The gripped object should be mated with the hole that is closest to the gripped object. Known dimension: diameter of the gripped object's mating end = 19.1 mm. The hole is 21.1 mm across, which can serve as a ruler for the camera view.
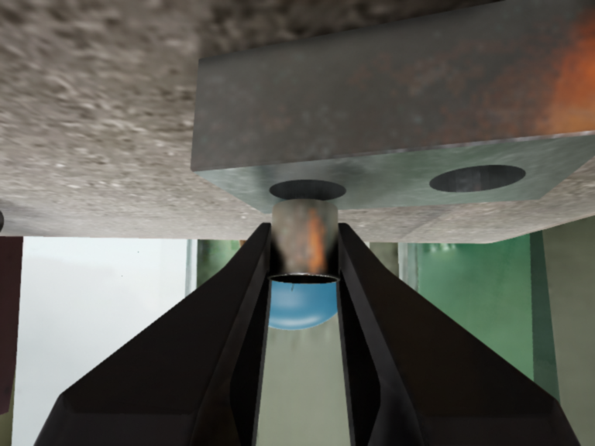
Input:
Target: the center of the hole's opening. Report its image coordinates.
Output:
[307, 191]

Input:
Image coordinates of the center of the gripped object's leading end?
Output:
[305, 209]

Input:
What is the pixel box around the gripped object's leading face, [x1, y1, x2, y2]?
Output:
[272, 198, 338, 218]

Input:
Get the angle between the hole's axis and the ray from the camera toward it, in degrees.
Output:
74°

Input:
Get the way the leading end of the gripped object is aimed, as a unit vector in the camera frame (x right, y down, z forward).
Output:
[0.03, -0.96, 0.27]

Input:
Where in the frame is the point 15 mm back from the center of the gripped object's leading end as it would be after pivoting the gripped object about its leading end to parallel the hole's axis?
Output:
[304, 260]

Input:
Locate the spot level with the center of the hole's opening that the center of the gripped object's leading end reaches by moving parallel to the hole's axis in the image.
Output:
[305, 198]

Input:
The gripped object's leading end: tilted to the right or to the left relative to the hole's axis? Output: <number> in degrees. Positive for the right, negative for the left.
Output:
0

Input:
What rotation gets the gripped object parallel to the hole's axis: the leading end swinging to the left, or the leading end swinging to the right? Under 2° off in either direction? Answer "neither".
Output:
neither

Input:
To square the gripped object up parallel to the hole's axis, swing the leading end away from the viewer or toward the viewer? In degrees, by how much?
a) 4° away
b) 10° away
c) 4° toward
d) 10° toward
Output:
c

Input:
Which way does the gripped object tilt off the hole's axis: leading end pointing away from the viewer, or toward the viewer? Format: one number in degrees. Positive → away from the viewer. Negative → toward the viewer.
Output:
+4

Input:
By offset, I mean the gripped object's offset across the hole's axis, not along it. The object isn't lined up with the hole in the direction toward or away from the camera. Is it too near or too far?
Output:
Too far

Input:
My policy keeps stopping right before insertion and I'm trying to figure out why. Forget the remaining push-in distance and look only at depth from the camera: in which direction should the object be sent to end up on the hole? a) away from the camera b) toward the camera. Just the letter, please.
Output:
b
